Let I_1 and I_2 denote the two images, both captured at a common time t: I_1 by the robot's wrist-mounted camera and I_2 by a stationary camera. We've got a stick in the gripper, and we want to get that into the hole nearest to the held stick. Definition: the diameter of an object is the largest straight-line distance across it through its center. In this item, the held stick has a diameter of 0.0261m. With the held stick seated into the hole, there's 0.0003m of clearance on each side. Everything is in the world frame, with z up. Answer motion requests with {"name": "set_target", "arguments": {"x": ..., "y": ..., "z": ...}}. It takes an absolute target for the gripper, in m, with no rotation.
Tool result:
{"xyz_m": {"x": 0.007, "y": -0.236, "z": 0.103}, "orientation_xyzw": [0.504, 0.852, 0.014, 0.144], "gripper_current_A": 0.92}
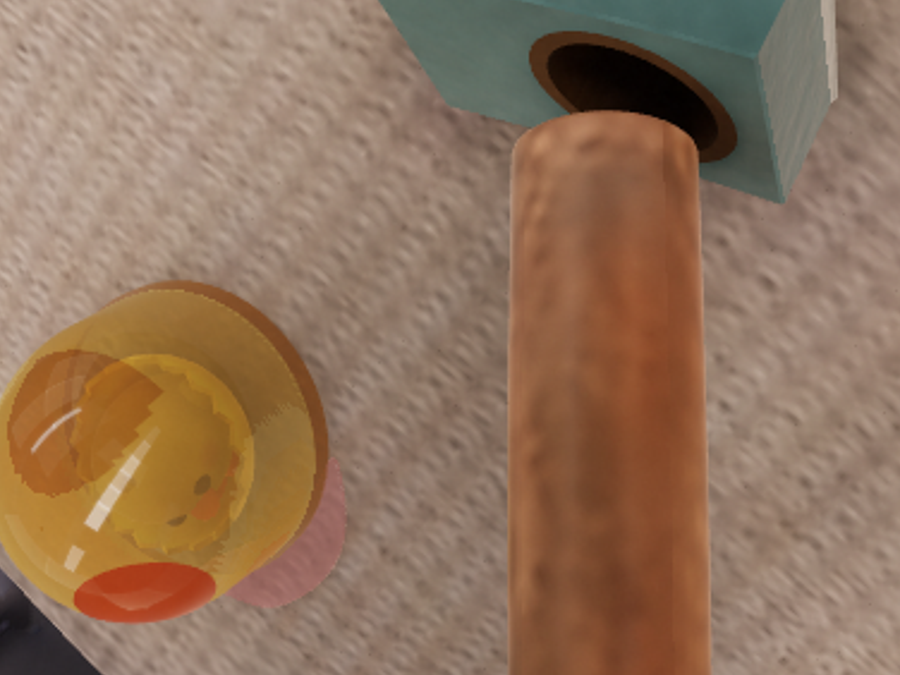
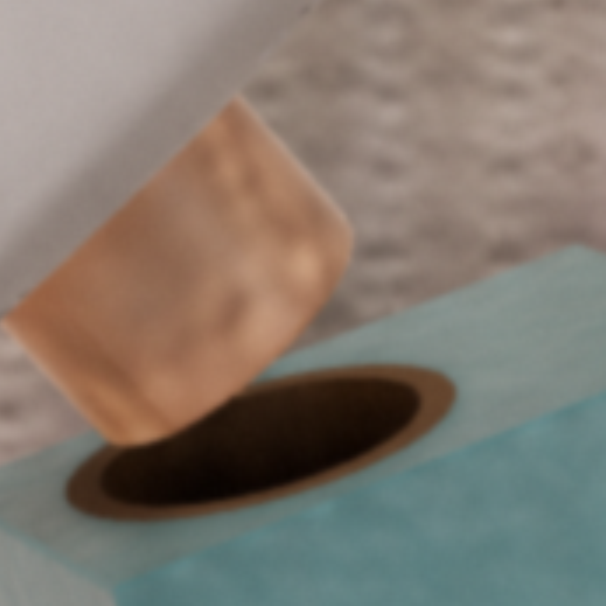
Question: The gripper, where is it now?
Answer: {"x": 0.007, "y": -0.236, "z": 0.103}
